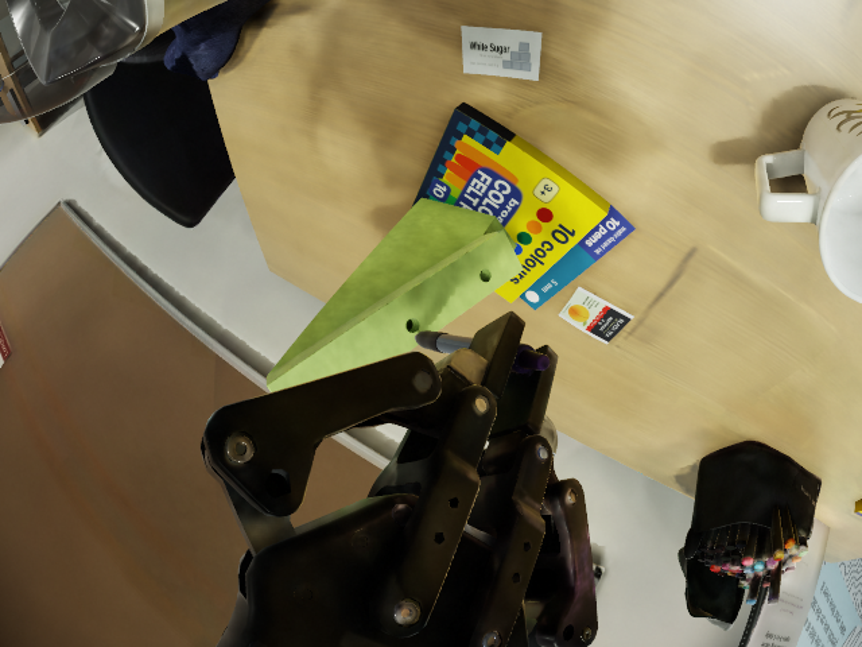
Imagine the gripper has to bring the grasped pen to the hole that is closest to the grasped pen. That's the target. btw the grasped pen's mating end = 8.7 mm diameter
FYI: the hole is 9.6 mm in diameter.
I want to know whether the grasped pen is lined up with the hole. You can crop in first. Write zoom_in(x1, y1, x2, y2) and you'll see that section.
zoom_in(360, 260, 500, 400)
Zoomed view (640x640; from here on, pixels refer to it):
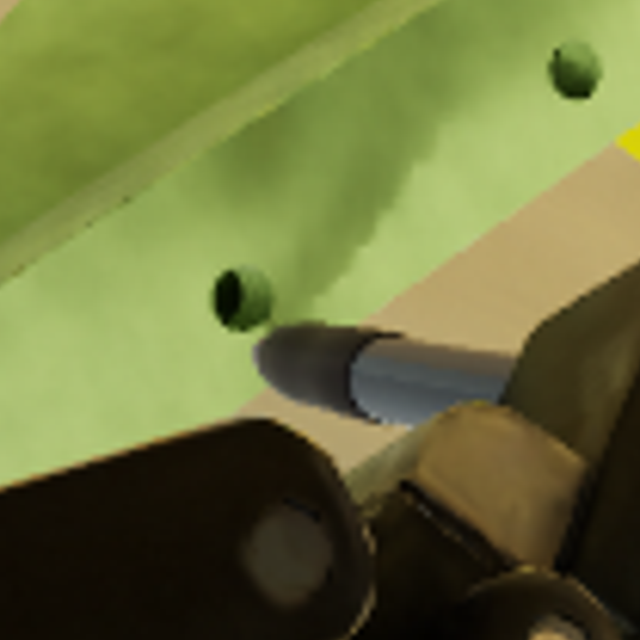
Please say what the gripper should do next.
Tilt the grasped pen's rear end 6 degrees to the far side, pivoting on its leading end. Move the grasped pen 7 mm toward the top of the picture and 4 mm to the near side. Then push it straight in.
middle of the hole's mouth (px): [243, 298]
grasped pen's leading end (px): [263, 353]
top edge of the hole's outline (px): [249, 265]
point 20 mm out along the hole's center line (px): [296, 307]
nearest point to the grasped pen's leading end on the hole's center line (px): [249, 299]
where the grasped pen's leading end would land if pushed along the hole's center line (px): [257, 352]
